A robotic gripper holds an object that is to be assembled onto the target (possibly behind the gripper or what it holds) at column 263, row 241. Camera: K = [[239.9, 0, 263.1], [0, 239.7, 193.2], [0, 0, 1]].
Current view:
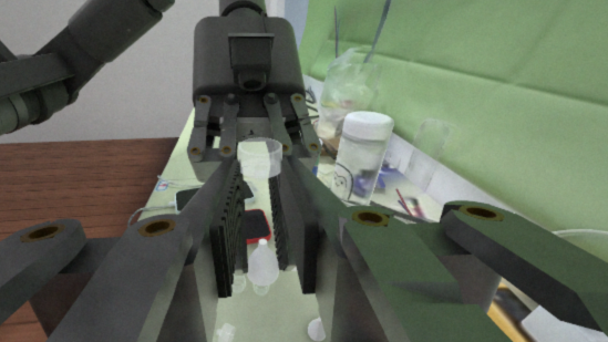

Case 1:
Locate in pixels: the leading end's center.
(260, 178)
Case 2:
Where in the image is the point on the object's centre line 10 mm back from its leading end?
(260, 159)
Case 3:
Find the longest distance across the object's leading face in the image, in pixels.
11
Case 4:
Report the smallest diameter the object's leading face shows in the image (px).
6
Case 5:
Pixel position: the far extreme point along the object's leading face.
(260, 175)
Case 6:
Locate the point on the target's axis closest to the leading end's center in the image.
(263, 182)
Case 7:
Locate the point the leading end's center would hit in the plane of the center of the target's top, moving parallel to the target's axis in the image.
(260, 236)
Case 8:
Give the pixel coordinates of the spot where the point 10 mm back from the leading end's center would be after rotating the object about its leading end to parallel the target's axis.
(260, 159)
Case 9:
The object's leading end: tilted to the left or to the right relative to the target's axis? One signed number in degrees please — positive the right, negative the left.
0
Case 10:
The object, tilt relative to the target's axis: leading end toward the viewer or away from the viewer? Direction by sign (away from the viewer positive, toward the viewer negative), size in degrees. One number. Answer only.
+1
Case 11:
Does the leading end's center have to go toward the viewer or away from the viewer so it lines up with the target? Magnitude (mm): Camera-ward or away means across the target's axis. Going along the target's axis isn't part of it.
4 mm toward
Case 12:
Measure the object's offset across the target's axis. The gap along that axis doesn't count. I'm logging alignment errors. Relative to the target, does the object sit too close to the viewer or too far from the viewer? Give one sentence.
It sits too far from the viewer.
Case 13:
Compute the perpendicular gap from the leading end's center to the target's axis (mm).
4
